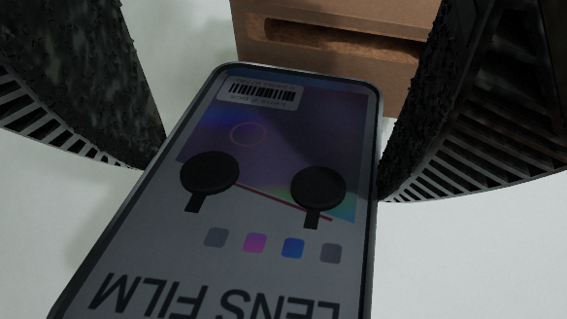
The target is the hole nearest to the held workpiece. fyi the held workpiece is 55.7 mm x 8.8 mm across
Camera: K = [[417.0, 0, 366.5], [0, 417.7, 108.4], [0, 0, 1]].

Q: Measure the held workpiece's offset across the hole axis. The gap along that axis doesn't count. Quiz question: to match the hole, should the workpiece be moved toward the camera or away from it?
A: Toward it

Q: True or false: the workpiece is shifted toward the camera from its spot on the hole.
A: False

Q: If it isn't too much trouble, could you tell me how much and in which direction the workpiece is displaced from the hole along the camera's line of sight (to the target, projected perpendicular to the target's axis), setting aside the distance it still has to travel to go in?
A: 9.8 mm away from the camera

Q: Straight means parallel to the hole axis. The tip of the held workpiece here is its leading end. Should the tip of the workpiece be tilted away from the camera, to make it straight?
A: No

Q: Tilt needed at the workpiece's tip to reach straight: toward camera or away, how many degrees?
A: Toward, 10.1°

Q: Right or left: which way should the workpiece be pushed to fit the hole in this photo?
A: It should be pushed to the right.
